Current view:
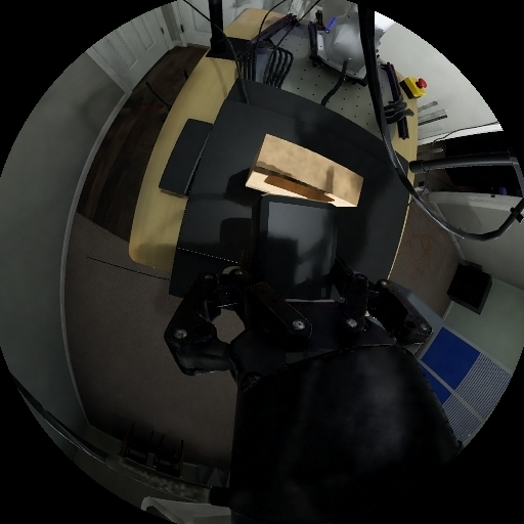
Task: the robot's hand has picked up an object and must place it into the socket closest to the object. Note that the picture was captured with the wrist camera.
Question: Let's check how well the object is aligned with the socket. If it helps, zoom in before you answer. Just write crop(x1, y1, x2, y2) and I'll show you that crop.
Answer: crop(170, 110, 410, 350)
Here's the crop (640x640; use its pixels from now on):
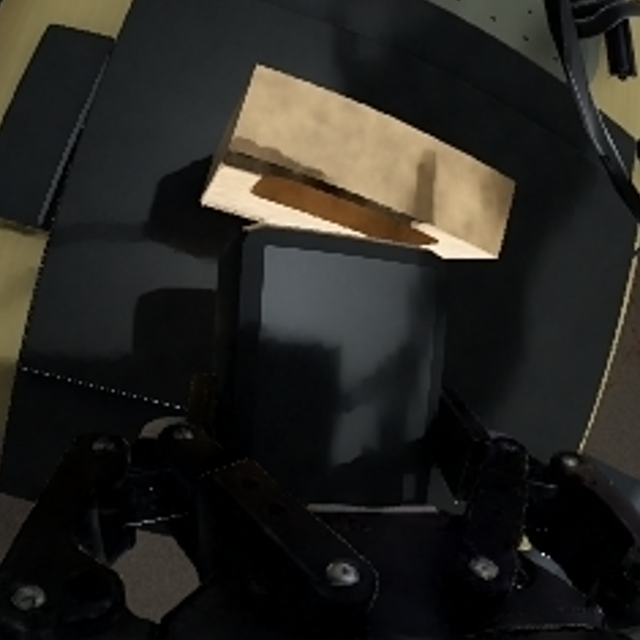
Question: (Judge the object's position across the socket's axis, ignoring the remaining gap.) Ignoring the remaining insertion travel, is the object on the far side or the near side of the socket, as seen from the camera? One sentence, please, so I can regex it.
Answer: It is on the near side.
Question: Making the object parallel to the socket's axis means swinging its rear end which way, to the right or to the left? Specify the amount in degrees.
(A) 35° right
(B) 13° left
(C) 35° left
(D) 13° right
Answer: B
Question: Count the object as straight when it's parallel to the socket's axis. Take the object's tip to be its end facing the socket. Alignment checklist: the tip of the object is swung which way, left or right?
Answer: left
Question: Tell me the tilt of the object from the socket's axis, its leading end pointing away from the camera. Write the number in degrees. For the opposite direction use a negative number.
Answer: +2
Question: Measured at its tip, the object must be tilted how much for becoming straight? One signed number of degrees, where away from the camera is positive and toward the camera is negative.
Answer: -2°
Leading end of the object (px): x=332, y=241
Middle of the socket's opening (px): x=341, y=214
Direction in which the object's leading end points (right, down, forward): [0.06, -0.99, -0.14]
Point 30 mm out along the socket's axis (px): x=321, y=284
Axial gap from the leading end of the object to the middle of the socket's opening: 17 mm
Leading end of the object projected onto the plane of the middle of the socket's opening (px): x=345, y=194
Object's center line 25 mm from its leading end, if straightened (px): x=311, y=311
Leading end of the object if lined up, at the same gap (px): x=330, y=253
